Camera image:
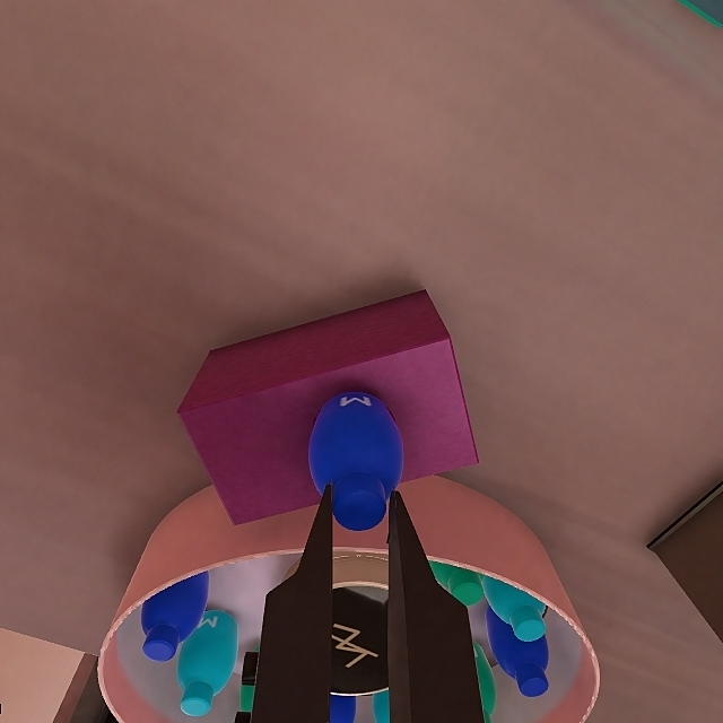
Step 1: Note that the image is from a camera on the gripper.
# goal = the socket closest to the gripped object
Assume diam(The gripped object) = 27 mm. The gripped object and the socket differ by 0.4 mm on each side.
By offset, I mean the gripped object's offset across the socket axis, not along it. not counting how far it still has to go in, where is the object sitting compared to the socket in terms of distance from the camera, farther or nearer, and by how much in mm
nearer, 4.8 mm
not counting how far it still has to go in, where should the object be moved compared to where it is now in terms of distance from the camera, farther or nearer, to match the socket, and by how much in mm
farther, 4.8 mm
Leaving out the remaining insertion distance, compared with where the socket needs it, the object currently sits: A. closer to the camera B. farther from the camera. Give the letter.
A
